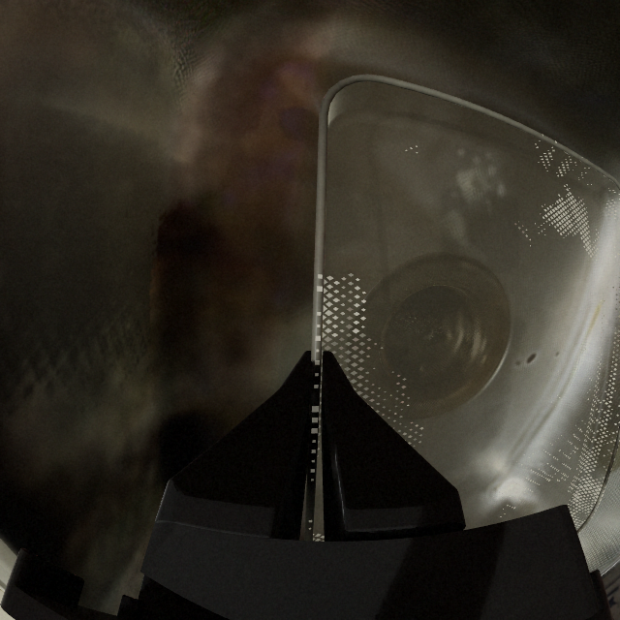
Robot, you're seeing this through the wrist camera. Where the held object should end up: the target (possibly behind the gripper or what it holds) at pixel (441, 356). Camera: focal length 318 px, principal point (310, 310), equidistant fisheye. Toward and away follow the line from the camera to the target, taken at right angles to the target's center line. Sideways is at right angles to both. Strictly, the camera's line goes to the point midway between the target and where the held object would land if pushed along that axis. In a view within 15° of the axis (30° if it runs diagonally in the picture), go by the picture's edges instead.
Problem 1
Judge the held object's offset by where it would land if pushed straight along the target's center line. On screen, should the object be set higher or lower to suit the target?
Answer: lower
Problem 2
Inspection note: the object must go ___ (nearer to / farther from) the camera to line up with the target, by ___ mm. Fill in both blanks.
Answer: Nearer to, 11 mm
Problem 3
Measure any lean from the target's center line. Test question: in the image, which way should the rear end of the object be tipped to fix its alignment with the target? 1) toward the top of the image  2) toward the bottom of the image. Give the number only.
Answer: 2
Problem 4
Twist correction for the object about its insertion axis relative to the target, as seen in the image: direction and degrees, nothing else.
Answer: clockwise 6°
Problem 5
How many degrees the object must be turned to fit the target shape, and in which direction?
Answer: 6° clockwise
